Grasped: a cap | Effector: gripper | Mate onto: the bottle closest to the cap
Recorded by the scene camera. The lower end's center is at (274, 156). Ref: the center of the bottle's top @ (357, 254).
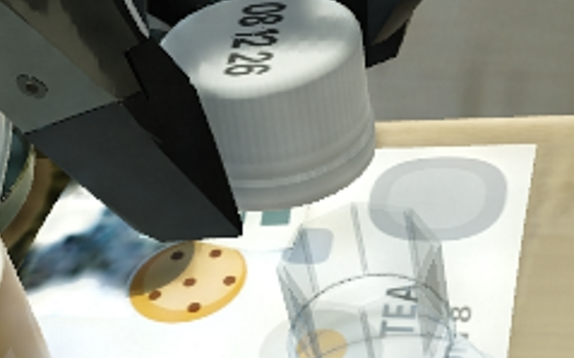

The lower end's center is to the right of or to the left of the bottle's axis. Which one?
left

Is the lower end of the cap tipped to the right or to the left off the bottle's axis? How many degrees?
left, 4 deg

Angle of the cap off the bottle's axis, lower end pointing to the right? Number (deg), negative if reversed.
-4

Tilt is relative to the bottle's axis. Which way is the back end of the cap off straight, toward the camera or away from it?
Away from the camera, by 5°.

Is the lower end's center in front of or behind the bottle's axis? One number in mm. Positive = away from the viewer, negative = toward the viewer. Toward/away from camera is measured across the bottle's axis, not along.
6.9
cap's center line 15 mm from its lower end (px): (262, 71)
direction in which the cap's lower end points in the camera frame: [0.16, 0.74, 0.66]
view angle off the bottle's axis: 48 deg
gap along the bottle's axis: 17.7 mm
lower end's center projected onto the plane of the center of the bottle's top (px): (294, 240)
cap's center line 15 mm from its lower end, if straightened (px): (255, 77)
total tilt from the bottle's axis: 7 deg
